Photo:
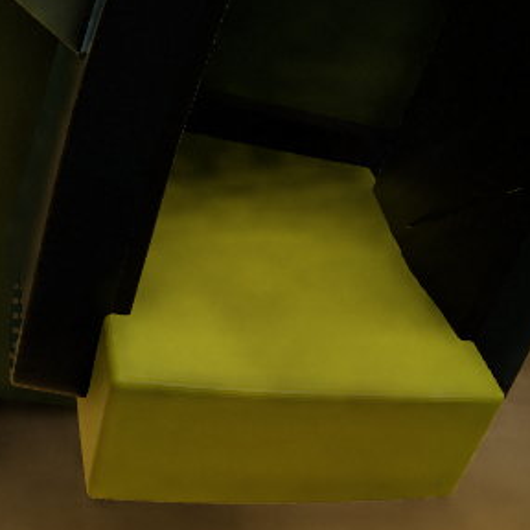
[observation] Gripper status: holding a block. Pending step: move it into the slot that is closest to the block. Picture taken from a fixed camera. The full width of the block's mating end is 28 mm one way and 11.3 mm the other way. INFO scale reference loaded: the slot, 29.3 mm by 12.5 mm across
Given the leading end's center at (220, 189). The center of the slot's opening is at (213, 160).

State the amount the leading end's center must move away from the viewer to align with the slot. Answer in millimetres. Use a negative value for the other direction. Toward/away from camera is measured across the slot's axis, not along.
0
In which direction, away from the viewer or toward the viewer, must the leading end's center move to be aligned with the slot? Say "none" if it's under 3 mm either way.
none
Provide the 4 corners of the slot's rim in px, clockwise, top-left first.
(87, 73), (366, 137), (321, 230), (55, 183)
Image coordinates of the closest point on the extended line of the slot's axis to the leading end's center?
(221, 193)
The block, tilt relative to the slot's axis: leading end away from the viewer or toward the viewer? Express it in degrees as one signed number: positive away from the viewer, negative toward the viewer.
4
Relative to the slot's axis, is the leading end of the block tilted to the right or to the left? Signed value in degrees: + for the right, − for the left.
-1
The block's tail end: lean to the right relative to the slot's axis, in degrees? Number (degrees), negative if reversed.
1
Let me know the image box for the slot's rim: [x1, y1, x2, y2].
[55, 73, 366, 230]
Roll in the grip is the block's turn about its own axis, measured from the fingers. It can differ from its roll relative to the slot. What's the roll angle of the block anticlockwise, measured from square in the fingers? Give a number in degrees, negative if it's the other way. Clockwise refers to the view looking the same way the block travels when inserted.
3
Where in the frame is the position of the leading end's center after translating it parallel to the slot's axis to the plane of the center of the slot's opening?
(212, 156)
